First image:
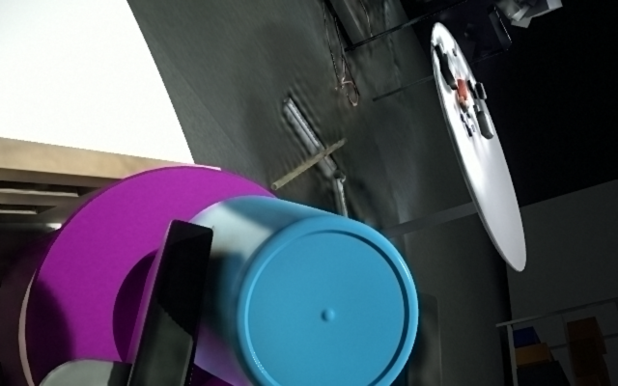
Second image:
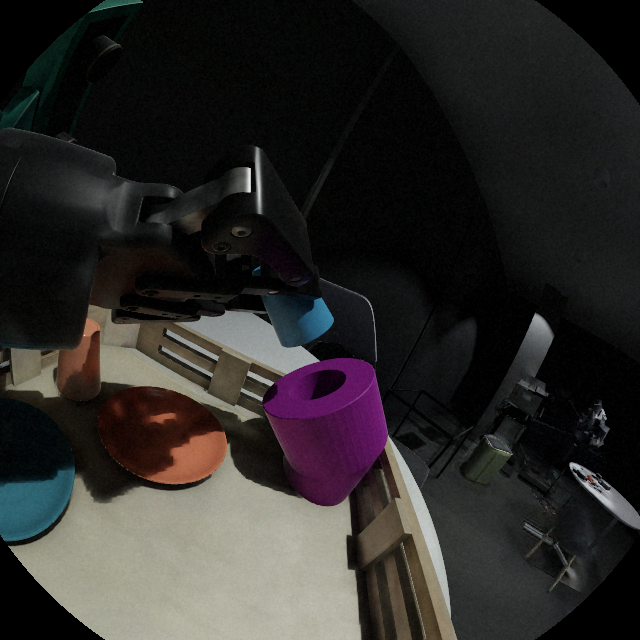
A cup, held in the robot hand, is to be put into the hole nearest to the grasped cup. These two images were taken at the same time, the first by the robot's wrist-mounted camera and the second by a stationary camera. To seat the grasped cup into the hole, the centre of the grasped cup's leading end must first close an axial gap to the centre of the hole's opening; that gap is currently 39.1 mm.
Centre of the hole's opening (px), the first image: [195, 319]
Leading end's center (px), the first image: [252, 287]
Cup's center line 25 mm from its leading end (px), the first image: [281, 297]
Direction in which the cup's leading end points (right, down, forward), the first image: [-0.29, 0.05, 0.96]
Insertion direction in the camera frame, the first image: [-0.40, 0.20, 0.90]
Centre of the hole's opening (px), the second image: [317, 383]
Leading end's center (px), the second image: [306, 330]
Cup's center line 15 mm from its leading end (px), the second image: [297, 312]
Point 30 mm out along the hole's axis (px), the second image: [304, 346]
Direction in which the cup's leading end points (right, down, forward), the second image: [0.41, 0.85, 0.34]
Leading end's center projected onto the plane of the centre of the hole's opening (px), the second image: [322, 379]
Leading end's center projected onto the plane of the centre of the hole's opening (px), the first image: [205, 299]
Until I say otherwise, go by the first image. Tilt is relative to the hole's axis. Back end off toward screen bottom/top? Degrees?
Toward screen bottom, 7.8°
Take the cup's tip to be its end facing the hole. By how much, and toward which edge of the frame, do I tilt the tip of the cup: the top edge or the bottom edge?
7.8° toward the bottom edge
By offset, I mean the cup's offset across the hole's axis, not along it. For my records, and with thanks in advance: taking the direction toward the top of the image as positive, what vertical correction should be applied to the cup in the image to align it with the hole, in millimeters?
-4.7 mm
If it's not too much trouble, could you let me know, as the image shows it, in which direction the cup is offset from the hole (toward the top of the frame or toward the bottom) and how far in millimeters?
Toward the top of the frame, 4.7 mm
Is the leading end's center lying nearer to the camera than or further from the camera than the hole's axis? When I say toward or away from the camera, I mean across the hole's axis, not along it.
Further
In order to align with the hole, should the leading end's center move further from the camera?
No
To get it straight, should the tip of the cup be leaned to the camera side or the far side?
Lean it 8.1° to the camera side.
